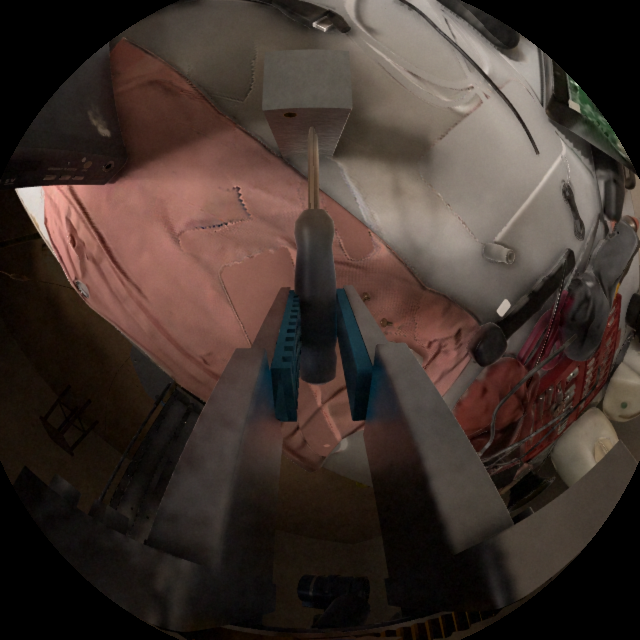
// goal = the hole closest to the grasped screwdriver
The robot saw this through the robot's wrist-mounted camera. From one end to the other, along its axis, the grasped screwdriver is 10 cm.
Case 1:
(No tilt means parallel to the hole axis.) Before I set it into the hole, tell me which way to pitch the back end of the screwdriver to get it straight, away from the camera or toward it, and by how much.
Away from the camera by 11°
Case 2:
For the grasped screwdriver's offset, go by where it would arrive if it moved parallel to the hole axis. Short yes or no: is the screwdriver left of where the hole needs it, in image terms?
No
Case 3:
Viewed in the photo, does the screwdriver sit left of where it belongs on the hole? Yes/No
No
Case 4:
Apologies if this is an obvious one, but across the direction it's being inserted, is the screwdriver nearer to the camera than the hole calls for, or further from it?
further
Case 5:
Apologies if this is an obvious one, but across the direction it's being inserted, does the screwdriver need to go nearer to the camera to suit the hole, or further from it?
nearer
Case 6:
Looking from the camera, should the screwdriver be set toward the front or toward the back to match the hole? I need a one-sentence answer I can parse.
It should be set toward the front.
